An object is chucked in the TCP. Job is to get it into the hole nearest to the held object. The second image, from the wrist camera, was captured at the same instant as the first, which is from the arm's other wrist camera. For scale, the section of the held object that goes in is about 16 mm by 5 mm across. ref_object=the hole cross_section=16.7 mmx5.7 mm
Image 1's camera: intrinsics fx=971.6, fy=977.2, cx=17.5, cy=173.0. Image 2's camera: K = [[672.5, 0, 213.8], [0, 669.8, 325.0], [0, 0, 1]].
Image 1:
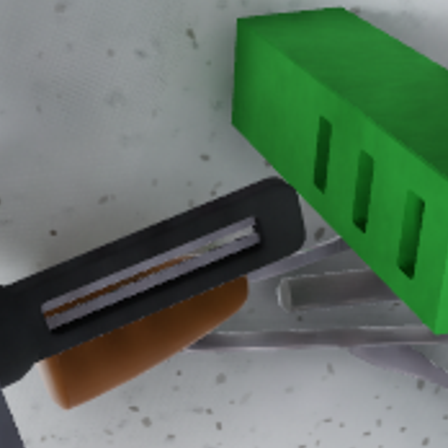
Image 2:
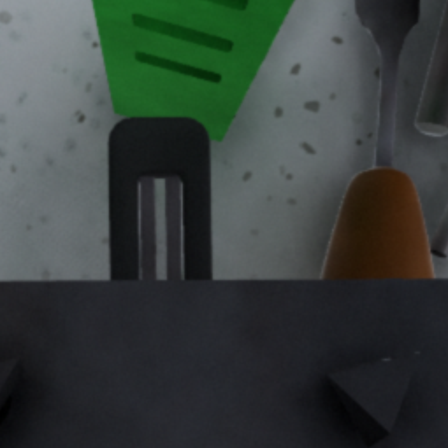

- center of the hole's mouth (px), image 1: [362, 191]
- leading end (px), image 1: [297, 209]
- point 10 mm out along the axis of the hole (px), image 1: [315, 198]
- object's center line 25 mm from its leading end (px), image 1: [179, 258]
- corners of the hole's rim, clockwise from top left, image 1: [360, 147], [375, 159], [365, 235], [351, 221]
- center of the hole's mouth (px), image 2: [182, 33]
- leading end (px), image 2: [159, 119]
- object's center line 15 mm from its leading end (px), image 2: [160, 213]
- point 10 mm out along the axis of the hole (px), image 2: [168, 93]
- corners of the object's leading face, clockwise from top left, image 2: [113, 115], [204, 114], [203, 124], [116, 124]
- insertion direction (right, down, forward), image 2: [0.24, -0.97, -0.04]
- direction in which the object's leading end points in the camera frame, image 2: [-0.02, -1.00, 0.00]
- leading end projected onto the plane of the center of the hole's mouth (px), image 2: [182, 24]
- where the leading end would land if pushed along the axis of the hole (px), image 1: [372, 198]
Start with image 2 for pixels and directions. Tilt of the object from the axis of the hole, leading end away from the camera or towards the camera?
away
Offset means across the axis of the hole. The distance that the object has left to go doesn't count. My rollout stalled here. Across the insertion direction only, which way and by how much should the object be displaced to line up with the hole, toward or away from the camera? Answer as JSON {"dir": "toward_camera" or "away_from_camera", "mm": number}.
{"dir": "away_from_camera", "mm": 3.6}
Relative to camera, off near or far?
Near
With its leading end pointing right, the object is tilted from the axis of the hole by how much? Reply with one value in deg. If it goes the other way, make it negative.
-14
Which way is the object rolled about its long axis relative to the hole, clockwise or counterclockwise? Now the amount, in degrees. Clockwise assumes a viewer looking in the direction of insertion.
4 deg counterclockwise
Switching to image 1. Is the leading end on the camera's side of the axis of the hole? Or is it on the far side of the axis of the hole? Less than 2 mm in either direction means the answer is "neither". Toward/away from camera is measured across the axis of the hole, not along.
camera's side
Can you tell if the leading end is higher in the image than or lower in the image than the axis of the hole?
lower
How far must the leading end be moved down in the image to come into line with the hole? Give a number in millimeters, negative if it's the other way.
-1.6
